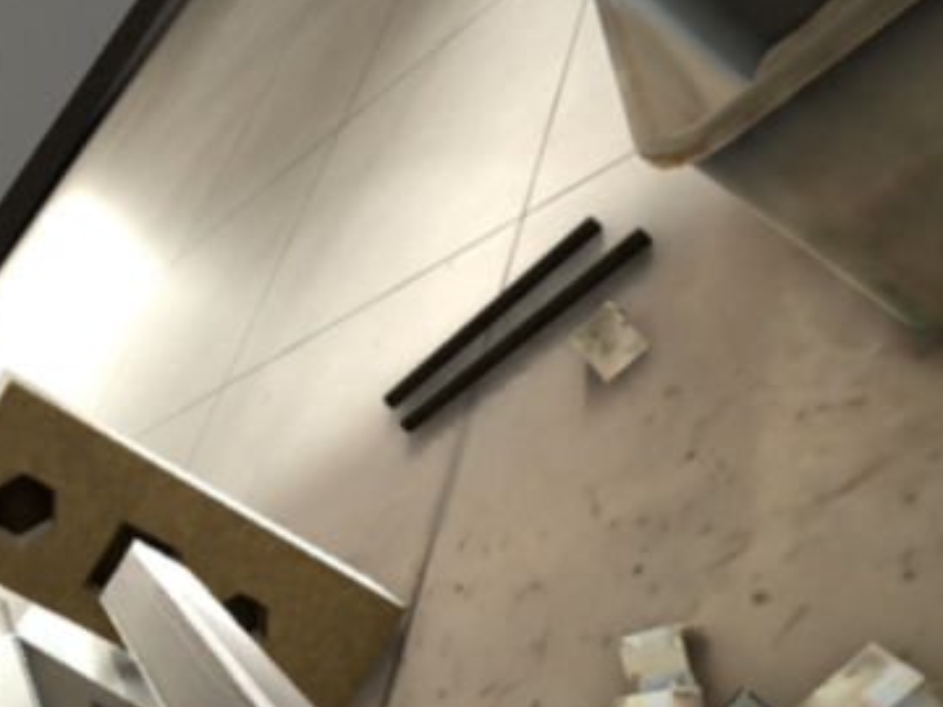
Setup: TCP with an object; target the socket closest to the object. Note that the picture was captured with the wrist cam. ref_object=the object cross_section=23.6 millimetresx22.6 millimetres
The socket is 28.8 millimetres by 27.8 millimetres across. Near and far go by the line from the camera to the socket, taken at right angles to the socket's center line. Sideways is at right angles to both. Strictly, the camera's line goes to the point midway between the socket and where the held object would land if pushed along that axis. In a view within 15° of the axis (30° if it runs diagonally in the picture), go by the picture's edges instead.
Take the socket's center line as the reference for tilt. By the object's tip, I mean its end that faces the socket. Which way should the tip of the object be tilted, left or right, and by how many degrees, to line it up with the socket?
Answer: Right, 1.7 degrees

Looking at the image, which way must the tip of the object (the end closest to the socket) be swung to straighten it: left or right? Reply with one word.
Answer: right

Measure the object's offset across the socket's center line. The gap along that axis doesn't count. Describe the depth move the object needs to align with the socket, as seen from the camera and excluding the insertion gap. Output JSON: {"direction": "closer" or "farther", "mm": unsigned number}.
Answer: {"direction": "farther", "mm": 5.8}

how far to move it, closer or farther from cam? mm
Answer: farther, 5.8 mm
